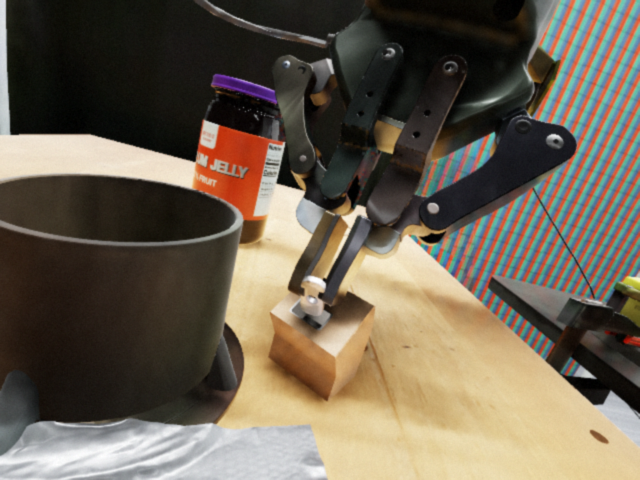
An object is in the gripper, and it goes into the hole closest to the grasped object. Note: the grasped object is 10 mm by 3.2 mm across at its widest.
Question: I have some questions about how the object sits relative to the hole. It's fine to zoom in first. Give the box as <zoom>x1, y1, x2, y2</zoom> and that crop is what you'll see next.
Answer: <zoom>240, 260, 340, 360</zoom>
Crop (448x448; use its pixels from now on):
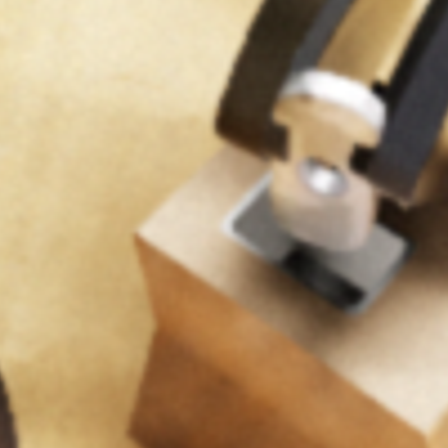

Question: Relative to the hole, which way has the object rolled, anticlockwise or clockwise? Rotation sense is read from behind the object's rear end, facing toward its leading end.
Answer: Anticlockwise

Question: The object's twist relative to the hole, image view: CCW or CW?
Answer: CCW

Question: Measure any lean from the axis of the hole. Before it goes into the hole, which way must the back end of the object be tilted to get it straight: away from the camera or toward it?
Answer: The back end must be tilted 3° away from the camera.

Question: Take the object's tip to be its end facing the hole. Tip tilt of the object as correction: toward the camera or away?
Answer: As correction, the tip should be tilted 3° toward the camera.

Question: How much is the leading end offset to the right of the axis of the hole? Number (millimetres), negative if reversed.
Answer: +0.4

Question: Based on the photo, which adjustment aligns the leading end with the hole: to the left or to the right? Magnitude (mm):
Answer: 0.4 mm left
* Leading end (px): (321, 233)
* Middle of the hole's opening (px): (317, 235)
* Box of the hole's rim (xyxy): [226, 166, 409, 311]
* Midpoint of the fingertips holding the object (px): (337, 167)
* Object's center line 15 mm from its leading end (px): (328, 146)
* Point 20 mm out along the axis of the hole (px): (303, 107)
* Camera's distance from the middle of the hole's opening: 14.8 cm
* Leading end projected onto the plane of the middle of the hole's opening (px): (321, 237)
